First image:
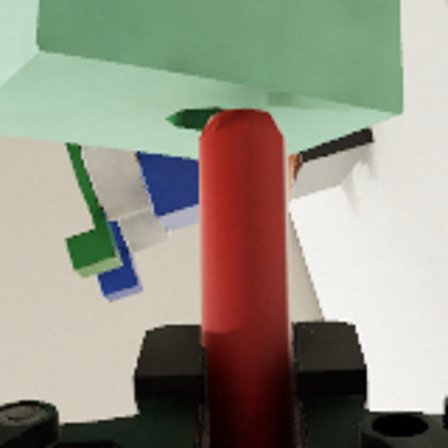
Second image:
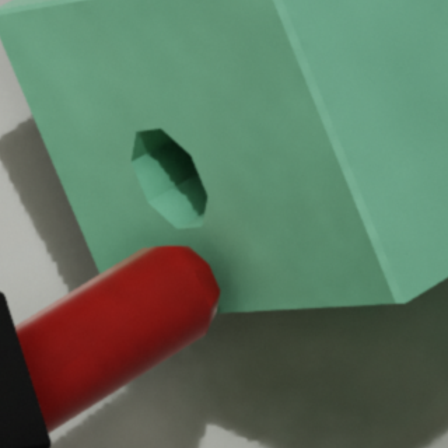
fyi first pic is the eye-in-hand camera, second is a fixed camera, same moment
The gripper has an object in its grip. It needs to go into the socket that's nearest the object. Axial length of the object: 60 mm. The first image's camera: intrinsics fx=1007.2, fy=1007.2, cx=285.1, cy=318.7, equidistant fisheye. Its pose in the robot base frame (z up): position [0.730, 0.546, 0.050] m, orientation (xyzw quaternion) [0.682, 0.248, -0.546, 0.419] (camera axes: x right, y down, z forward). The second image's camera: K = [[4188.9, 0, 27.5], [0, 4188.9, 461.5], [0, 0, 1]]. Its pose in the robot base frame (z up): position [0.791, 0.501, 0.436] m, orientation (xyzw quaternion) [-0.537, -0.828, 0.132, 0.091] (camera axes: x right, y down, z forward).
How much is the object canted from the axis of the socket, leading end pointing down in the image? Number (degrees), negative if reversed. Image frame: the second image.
-1
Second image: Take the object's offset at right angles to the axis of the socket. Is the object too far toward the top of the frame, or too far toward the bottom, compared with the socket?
Too far toward the bottom
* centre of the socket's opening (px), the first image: (209, 119)
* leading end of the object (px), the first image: (242, 116)
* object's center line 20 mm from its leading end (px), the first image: (245, 279)
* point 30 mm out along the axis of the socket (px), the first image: (209, 350)
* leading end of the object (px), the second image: (196, 277)
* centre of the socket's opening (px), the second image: (169, 179)
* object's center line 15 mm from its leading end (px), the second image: (85, 346)
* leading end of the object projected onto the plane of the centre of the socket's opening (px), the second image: (212, 268)
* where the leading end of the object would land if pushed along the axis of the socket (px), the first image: (242, 99)
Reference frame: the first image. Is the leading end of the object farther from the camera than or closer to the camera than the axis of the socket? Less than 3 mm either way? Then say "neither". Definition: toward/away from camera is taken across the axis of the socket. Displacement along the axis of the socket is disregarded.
closer
